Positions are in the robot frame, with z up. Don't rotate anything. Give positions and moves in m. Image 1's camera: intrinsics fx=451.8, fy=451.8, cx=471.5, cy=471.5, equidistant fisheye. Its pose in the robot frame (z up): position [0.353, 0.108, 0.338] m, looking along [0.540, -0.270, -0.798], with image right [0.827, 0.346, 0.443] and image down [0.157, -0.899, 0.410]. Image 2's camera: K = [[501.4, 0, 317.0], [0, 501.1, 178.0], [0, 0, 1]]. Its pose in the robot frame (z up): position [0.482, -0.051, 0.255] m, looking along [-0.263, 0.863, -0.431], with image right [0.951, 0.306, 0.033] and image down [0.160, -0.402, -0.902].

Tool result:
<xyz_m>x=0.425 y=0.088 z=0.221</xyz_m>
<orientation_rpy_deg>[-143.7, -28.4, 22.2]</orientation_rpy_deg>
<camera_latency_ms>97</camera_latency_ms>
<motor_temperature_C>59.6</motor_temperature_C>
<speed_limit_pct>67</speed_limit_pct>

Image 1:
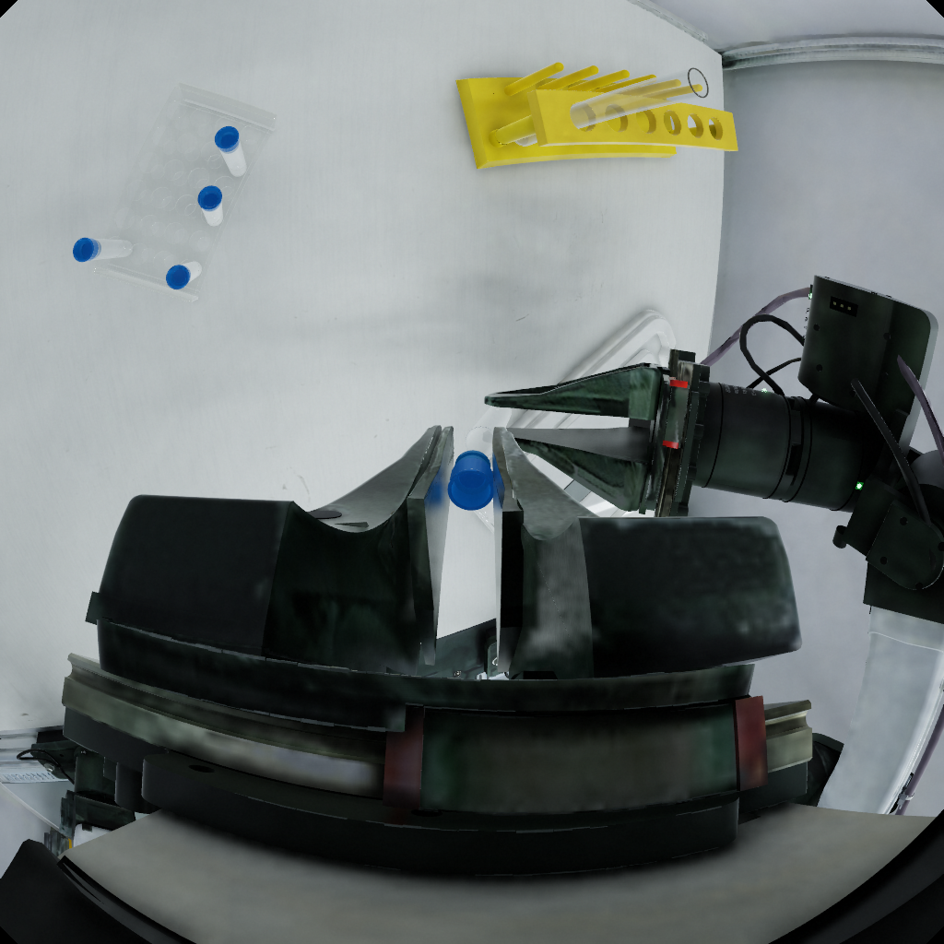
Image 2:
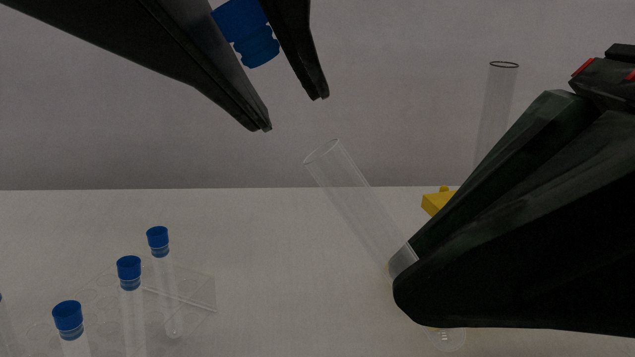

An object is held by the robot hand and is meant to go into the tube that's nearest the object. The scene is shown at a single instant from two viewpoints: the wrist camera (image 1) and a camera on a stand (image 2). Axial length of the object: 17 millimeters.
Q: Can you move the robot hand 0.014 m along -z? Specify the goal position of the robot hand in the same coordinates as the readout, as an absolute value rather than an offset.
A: x=0.425 y=0.088 z=0.207
